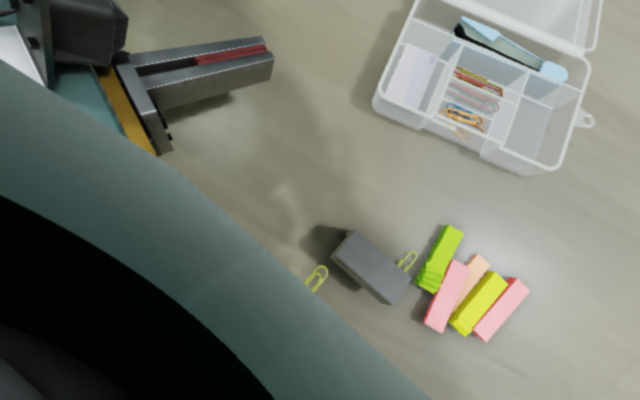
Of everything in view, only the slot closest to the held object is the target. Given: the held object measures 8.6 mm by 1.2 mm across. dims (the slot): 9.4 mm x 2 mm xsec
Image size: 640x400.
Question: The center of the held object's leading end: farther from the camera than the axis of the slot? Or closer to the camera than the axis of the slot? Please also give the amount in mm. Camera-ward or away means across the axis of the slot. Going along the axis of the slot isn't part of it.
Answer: Unclear from this view: somewhere between 10.0 mm closer and 3.0 mm farther. A closer look or another angle would help.
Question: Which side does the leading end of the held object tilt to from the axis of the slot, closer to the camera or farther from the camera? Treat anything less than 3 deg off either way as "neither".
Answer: Closer
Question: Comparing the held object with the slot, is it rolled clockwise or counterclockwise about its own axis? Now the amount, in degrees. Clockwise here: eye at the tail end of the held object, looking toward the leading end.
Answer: Hard to tell from this view: probably between 18.0 deg clockwise and 15.0 deg counterclockwise. I'd look again from closer, or from another side.
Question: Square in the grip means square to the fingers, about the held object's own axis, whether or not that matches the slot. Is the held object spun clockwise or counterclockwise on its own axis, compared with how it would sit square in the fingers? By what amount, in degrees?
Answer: Hard to tell from this view: probably between 14.0 deg clockwise and 20.0 deg counterclockwise. I'd look again from closer, or from another side.
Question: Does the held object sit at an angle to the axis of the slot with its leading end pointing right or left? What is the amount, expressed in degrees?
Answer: 0.7 deg right
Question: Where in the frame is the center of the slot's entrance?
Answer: (343, 264)
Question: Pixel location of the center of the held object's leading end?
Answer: (325, 266)
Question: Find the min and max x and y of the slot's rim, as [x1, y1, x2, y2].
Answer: [337, 259, 348, 269]
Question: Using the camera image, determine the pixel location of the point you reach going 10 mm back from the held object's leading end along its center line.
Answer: (315, 279)
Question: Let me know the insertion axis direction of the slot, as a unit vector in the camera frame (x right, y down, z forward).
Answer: [0.64, -0.69, 0.34]
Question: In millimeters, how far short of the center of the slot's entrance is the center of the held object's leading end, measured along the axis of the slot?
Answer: 8.4 mm
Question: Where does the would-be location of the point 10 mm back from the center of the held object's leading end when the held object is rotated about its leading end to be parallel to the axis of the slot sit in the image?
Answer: (315, 279)
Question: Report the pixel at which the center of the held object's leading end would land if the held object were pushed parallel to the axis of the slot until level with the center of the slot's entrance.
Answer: (334, 256)
